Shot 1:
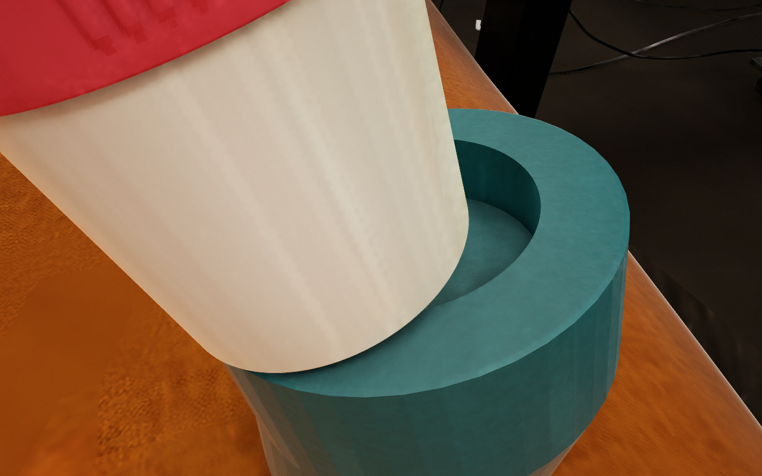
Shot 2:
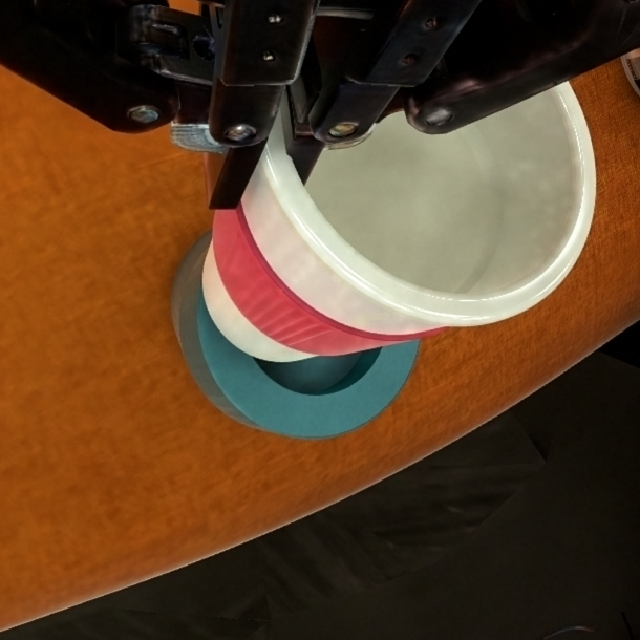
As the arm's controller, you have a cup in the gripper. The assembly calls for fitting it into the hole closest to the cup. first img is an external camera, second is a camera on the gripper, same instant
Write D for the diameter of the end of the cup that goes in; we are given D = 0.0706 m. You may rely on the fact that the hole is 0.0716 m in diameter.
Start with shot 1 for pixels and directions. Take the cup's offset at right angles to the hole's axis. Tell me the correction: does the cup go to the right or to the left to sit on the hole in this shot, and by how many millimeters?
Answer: To the right, 19.5 millimeters
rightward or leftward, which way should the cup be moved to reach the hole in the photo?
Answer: rightward
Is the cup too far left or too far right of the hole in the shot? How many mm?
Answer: Left, 19.5 mm
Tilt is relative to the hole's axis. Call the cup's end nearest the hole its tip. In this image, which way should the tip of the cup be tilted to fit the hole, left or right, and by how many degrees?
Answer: Left, 7 degrees
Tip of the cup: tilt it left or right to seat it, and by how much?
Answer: Left by 7°
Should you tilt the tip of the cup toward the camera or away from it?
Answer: toward
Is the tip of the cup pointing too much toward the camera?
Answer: No
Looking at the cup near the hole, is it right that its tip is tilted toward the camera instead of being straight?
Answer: No
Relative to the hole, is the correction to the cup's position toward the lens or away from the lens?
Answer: Away from the lens
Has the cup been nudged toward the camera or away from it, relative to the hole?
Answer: Toward it
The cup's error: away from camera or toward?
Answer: Toward the camera.
